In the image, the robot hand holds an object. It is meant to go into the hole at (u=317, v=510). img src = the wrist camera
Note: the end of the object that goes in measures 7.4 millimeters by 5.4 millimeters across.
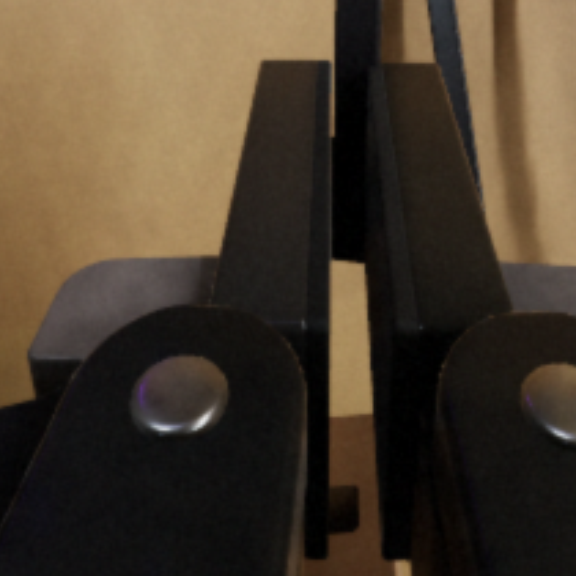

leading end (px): x=351, y=252
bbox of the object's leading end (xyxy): [313, 237, 389, 270]
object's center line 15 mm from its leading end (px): x=349, y=122
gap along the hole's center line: 29 mm
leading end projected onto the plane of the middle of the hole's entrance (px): x=382, y=499
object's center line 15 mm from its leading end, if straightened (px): x=335, y=117
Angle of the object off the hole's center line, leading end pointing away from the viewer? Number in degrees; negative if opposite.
9
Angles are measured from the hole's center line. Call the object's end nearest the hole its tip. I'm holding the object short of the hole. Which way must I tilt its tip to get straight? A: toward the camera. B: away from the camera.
A
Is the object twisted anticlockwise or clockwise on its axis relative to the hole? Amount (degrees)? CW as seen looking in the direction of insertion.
12° clockwise
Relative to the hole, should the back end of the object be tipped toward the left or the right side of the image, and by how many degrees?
Toward the left side, 5 degrees
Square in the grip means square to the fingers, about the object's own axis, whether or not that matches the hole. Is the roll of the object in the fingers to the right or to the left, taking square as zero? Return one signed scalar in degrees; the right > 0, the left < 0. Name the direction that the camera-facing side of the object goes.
-12
